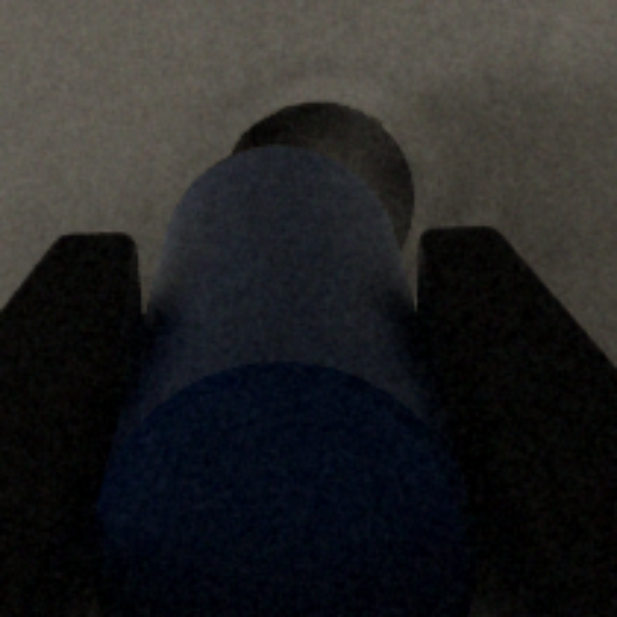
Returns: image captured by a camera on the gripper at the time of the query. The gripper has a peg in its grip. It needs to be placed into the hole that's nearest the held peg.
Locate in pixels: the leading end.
[280, 260]
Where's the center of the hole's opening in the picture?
[320, 209]
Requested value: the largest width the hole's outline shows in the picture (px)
216
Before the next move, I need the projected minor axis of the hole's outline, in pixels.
209
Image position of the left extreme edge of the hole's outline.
[214, 208]
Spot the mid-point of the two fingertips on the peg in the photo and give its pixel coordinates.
[253, 307]
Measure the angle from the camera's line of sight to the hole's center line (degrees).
4
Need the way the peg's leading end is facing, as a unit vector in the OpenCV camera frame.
[0.04, -0.02, 1.00]
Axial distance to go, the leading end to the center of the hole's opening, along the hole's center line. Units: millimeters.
Can't tell exactly when looking along the axis: about 19 to 35 mm. A look from the side would help.
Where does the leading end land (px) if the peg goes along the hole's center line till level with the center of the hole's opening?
[280, 229]
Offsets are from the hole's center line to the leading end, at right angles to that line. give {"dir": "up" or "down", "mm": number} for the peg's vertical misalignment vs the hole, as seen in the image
{"dir": "down", "mm": 1.6}
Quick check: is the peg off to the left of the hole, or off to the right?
It's off to the left.
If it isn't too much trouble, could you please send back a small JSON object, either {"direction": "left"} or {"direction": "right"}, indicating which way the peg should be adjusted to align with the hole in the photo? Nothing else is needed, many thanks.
{"direction": "right"}
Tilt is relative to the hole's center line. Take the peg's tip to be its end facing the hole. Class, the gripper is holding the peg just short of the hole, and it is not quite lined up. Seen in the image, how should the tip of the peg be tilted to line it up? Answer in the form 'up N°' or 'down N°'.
down 8°
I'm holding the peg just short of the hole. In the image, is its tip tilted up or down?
Up
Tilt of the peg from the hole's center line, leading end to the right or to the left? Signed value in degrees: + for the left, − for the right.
0
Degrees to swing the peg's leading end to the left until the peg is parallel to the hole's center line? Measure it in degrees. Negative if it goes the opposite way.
0
